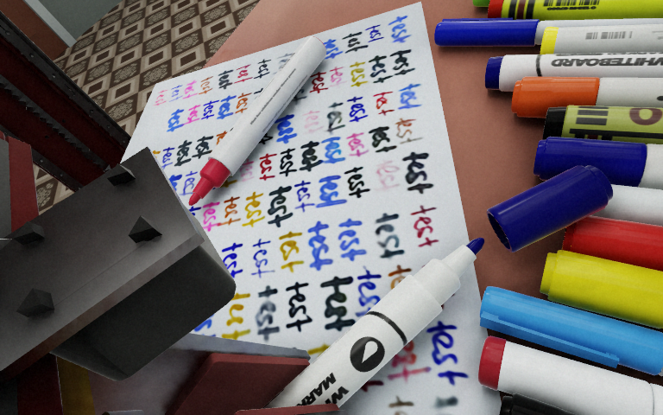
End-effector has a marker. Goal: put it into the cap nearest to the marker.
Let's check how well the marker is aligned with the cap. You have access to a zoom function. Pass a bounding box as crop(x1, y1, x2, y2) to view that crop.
crop(400, 190, 530, 320)
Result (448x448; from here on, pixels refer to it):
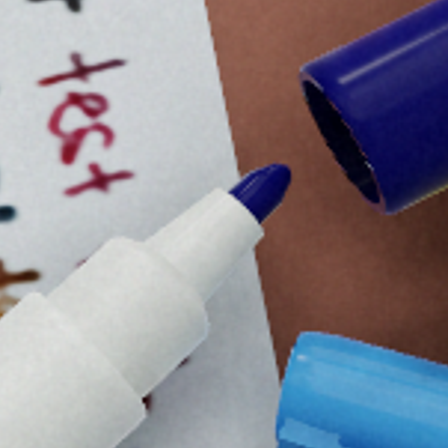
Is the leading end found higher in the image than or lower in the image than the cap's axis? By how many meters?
0.0001 m higher
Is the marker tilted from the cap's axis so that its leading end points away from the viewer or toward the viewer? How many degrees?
9° away
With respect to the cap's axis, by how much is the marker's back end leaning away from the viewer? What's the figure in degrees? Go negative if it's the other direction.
-9
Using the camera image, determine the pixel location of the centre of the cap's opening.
(340, 141)
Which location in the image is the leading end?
(289, 165)
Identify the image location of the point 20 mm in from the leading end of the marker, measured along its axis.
(140, 303)
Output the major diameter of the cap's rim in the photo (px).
144
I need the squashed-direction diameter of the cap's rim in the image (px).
25
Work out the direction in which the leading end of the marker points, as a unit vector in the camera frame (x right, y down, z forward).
[0.75, -0.66, 0.06]
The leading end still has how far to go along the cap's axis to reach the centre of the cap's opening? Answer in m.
0.0053 m
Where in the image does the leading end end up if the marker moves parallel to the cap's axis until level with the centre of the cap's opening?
(339, 141)
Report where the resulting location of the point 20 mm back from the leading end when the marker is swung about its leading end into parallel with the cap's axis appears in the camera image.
(104, 256)
